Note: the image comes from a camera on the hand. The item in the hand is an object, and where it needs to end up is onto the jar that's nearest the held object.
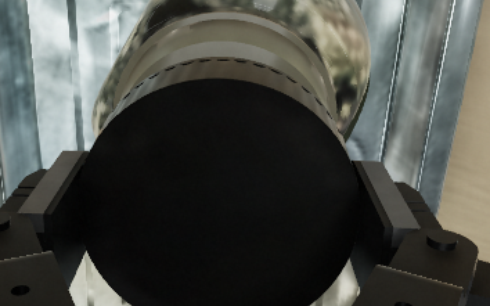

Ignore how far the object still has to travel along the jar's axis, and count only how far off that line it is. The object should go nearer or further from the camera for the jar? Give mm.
Nearer, 5.6 mm.
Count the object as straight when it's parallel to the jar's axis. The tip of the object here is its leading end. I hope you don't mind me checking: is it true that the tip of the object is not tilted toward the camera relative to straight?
Yes
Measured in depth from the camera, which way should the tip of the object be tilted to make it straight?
Toward the camera
